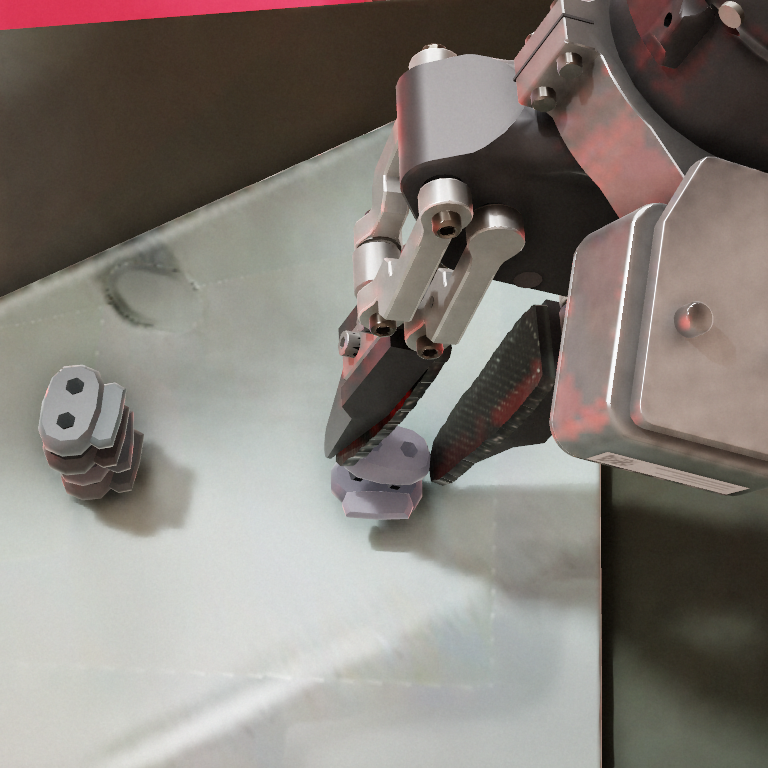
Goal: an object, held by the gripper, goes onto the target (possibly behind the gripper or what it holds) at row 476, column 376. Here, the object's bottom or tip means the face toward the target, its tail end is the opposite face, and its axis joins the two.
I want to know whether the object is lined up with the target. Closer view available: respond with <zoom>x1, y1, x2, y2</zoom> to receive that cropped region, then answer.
<zoom>290, 390, 460, 560</zoom>
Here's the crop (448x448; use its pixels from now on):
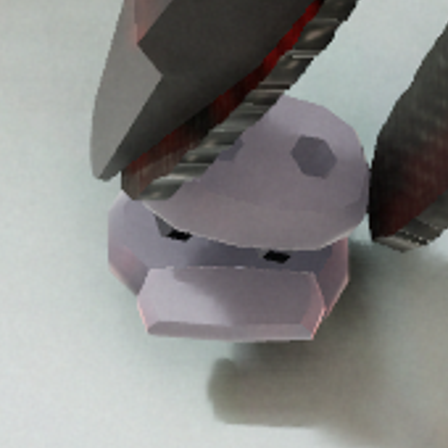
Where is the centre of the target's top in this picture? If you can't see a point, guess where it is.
(227, 229)
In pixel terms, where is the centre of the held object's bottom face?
(234, 186)
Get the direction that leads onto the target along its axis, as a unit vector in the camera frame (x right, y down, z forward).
[0.01, 0.45, 0.89]
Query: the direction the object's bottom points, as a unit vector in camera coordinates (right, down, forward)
[-0.41, 0.49, 0.77]
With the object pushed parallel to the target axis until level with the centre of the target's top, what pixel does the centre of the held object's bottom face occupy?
(235, 226)
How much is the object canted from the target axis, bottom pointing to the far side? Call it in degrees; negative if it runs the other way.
-4
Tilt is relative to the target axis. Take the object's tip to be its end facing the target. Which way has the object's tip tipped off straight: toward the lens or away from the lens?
Toward the lens, by 4°.
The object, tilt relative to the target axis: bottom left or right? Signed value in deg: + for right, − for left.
-25
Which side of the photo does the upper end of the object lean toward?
The right.
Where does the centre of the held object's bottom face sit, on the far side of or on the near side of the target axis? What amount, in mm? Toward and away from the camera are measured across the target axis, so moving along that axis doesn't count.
0.3 mm to the far side
